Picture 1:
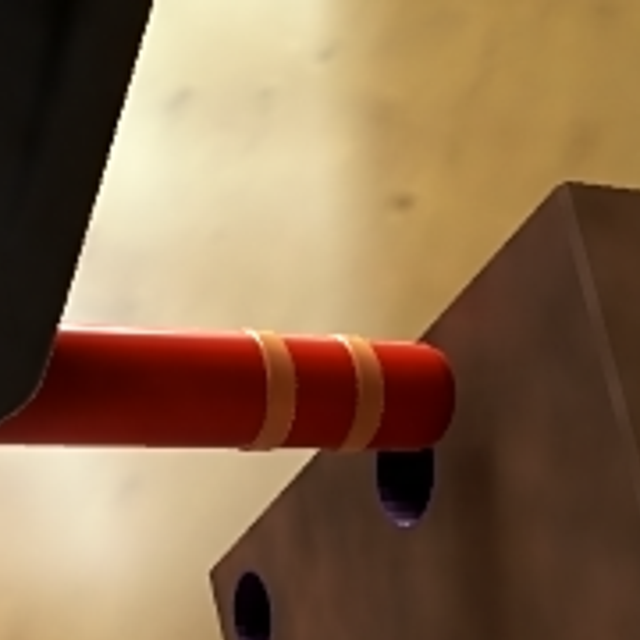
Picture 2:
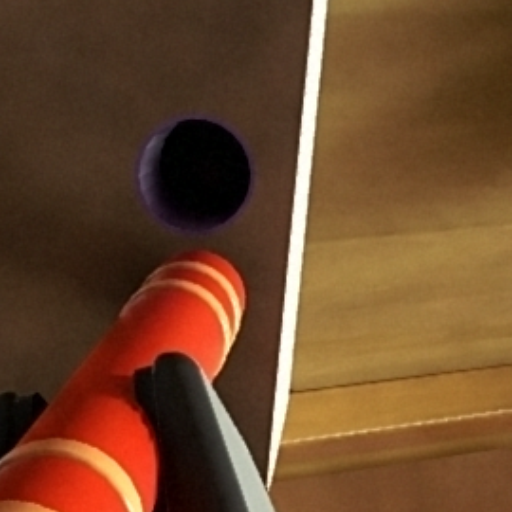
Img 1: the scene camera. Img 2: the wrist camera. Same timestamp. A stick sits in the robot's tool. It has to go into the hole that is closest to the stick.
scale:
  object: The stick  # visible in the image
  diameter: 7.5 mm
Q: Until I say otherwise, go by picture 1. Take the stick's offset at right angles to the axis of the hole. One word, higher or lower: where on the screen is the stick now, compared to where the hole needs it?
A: higher
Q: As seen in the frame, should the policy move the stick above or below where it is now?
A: Below
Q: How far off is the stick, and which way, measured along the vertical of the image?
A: 5 mm toward the top
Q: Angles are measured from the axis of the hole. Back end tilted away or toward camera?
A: toward
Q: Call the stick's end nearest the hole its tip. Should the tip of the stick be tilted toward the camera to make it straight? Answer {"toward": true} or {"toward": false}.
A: {"toward": true}
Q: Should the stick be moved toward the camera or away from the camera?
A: away from the camera
